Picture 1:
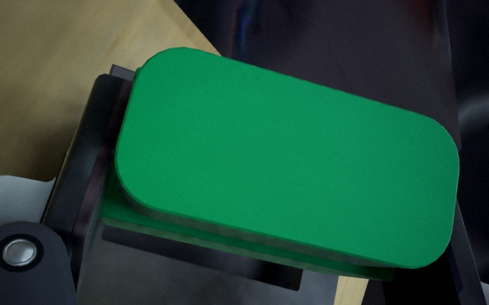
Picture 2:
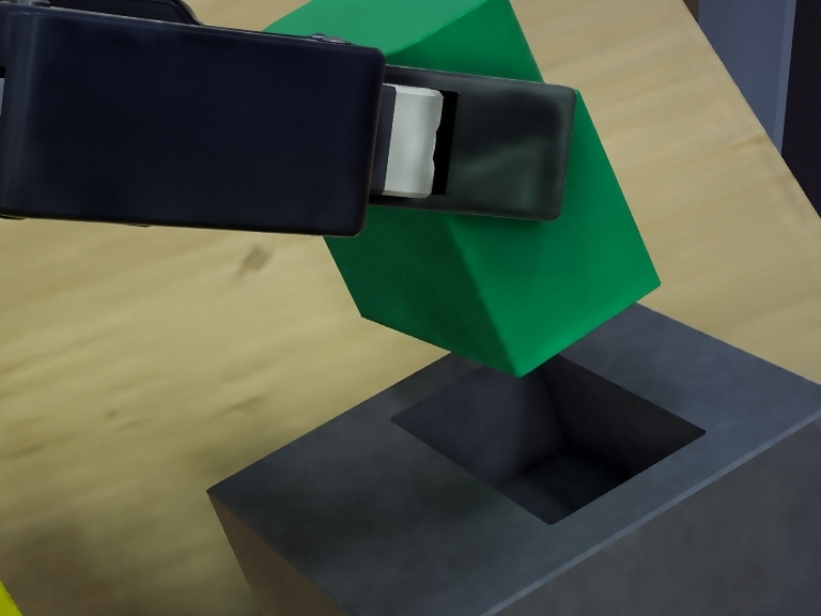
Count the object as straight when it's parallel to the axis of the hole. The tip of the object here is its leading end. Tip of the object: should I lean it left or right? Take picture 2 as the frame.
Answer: Left.

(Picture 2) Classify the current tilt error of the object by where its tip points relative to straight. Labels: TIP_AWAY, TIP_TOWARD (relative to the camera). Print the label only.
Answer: TIP_TOWARD

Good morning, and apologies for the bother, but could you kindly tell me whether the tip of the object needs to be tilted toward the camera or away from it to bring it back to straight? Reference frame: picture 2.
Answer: Away

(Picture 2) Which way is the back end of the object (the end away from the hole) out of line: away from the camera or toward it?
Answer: Away from the camera

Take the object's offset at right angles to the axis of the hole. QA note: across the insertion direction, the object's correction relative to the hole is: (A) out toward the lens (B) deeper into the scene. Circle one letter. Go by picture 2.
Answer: A

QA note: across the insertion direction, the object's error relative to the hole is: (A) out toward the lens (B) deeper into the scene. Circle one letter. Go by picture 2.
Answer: B

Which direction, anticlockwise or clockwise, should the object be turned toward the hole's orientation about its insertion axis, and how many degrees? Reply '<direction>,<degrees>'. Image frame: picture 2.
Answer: clockwise,2

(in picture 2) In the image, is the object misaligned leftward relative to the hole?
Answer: No

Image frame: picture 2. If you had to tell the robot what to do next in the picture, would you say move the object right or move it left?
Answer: I'd say move it left.

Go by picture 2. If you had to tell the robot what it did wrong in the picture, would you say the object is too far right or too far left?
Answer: I'd say it's too far right.
